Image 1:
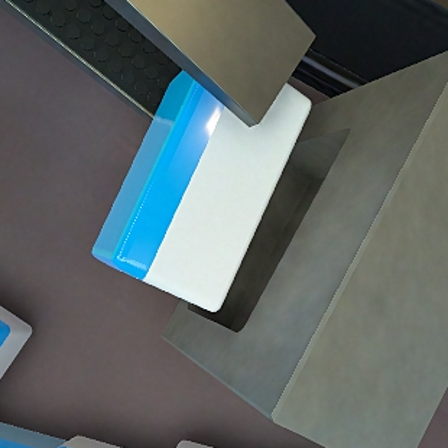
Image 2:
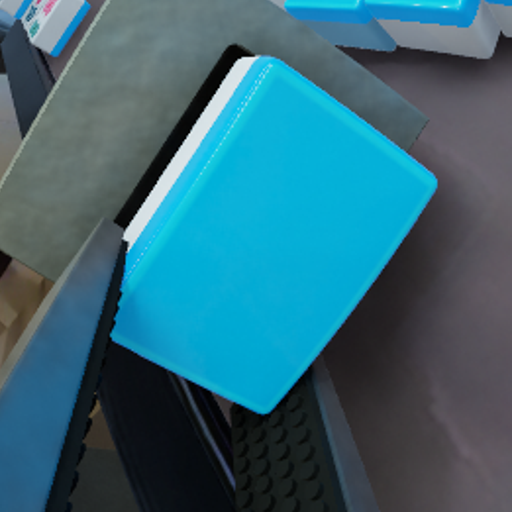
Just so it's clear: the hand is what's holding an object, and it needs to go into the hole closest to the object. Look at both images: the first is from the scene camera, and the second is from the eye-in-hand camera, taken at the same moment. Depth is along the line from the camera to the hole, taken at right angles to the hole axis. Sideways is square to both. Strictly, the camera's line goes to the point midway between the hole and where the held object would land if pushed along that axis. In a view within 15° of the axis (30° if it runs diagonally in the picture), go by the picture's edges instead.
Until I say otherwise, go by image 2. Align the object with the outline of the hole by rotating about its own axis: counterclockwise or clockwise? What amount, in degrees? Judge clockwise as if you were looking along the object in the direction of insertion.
0°
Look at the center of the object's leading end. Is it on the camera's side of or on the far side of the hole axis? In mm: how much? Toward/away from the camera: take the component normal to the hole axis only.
far side, 1.7 mm
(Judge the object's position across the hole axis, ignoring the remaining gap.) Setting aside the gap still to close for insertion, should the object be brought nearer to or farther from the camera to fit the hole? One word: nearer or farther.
nearer
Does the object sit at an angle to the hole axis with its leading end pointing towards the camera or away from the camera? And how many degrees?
away, 2°
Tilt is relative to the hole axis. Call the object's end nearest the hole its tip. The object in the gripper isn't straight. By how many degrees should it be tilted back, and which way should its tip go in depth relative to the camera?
2°, tip toward the camera
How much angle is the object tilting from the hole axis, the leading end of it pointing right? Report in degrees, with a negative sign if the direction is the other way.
-5
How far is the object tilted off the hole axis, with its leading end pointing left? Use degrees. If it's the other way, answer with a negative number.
5
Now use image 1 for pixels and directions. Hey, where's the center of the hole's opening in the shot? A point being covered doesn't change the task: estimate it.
(259, 227)
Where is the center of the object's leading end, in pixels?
(235, 209)
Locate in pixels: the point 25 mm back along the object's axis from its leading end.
(144, 157)
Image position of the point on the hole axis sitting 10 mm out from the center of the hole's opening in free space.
(228, 206)
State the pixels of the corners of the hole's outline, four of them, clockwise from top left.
(274, 150), (353, 126), (240, 334), (185, 308)
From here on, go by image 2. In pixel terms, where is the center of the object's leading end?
(245, 215)
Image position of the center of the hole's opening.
(237, 196)
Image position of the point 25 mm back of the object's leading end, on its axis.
(273, 260)
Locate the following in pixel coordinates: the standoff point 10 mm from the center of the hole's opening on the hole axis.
(242, 212)
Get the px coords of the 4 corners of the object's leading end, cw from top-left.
(241, 52), (385, 155), (244, 353), (97, 272)
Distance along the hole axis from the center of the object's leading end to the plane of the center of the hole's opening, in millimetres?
7.4 mm
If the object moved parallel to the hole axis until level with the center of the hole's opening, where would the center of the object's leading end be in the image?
(241, 203)
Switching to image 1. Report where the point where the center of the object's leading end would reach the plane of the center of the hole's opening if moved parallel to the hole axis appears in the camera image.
(258, 225)
